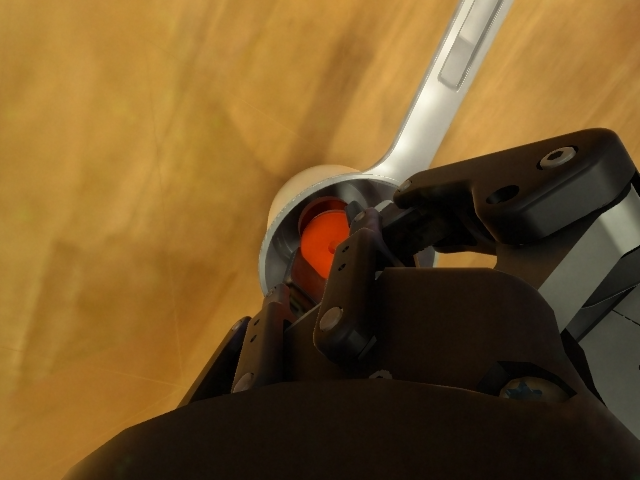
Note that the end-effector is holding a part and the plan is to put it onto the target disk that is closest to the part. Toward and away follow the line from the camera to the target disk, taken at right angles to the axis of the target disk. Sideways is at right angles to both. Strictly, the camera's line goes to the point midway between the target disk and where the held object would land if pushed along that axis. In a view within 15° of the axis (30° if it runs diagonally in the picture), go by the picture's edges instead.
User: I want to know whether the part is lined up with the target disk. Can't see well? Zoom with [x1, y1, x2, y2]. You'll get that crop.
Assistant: [270, 190, 410, 330]
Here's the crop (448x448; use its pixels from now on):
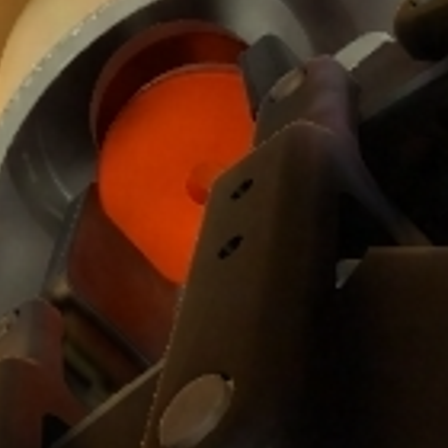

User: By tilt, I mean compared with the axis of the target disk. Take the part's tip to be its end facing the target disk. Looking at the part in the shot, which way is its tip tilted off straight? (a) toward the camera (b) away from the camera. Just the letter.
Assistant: b

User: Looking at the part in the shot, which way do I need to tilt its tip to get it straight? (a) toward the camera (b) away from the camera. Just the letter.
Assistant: a
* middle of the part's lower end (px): [213, 168]
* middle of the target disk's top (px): [193, 127]
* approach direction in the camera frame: [-0.20, -0.40, 0.89]
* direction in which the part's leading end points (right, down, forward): [0.13, -0.24, 0.96]
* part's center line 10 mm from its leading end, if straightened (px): [228, 194]
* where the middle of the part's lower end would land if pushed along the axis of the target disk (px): [189, 129]
